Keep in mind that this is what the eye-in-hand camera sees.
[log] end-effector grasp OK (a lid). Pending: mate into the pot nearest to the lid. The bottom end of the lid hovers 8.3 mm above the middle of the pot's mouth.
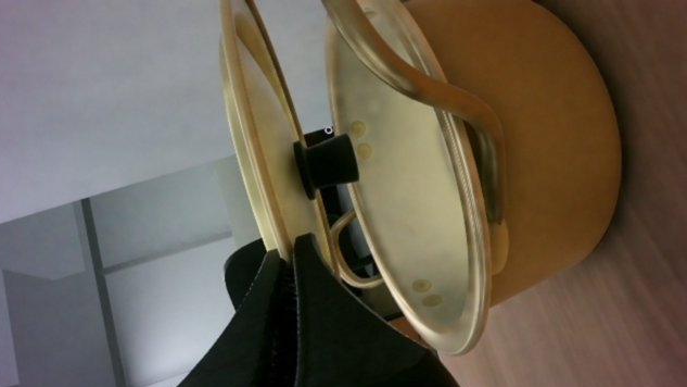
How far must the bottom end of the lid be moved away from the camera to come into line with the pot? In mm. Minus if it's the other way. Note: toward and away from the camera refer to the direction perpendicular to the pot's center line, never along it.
1.2
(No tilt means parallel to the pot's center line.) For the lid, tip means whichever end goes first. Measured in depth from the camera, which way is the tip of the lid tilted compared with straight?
Toward the camera
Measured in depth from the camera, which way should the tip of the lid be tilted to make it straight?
Away from the camera
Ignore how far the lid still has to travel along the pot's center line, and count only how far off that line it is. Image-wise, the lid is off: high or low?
High
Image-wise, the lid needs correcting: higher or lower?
Lower
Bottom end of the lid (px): (356, 154)
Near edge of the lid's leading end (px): (356, 153)
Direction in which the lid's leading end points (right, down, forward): [0.96, -0.27, -0.03]
